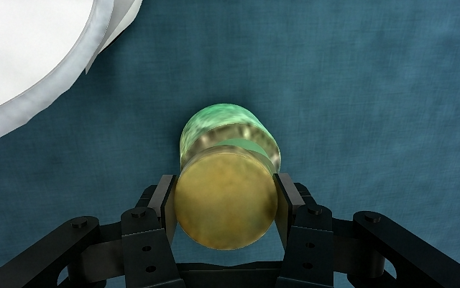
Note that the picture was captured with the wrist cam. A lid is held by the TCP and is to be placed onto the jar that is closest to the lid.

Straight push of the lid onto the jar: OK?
No. Tilt the lid's rear end 5 deg right and 15 deg away from the camera, pivoting on its leading end. Move the lid 7.3 mm right and 5.6 mm away from the camera. Then slide it straight on.
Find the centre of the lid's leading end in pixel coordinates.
x=225, y=191
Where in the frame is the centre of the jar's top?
x=238, y=185
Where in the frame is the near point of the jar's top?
x=227, y=151
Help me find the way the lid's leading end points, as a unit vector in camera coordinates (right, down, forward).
[-0.02, -0.24, 0.97]
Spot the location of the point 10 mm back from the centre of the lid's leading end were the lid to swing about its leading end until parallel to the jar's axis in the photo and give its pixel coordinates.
x=229, y=203
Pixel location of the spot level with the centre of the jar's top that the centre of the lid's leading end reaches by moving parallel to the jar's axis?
x=222, y=181
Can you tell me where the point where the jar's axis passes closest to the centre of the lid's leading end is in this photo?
x=242, y=195
